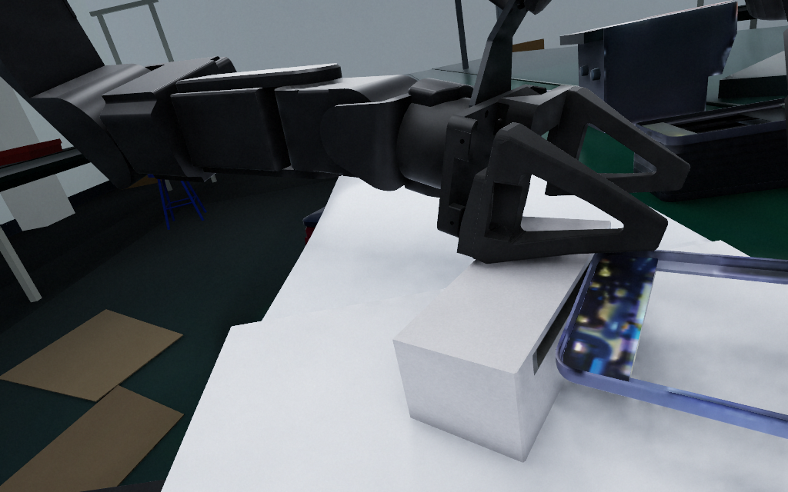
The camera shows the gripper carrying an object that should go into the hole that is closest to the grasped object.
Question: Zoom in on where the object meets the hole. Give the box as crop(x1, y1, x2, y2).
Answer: crop(468, 150, 788, 470)
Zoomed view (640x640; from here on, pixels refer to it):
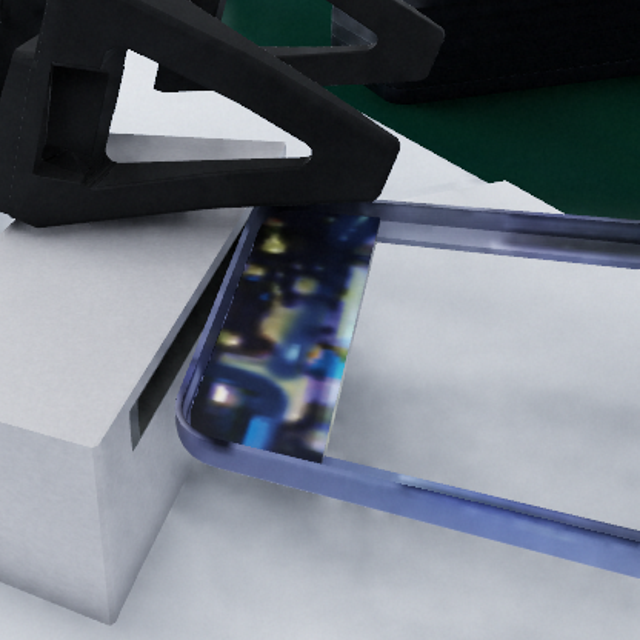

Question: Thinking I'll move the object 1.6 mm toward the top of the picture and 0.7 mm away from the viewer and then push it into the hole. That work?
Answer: Not yet. That move goes the wrong way. Twist the object 11° clockwise, as seen from its tail end. Move the object 1.6 mm toward the bottom of the picture and 0.7 mm away from the viewer. Then slide it straight in.

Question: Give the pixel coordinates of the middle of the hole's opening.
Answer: [202, 311]

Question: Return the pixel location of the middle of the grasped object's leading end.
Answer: [217, 306]

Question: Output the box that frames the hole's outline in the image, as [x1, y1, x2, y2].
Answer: [137, 215, 250, 438]

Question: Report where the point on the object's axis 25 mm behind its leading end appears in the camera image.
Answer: [350, 327]

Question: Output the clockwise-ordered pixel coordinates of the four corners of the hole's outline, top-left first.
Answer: [250, 215], [250, 246], [139, 438], [137, 400]

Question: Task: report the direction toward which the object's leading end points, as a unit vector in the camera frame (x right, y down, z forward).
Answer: [-0.80, -0.09, 0.59]

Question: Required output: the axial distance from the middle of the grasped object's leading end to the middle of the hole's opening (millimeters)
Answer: 3.0

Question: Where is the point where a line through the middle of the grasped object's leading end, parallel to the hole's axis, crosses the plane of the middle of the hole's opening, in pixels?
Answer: [202, 304]

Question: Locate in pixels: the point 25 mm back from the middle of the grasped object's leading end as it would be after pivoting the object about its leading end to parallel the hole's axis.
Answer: [349, 328]

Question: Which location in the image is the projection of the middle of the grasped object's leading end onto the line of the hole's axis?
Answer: [216, 313]
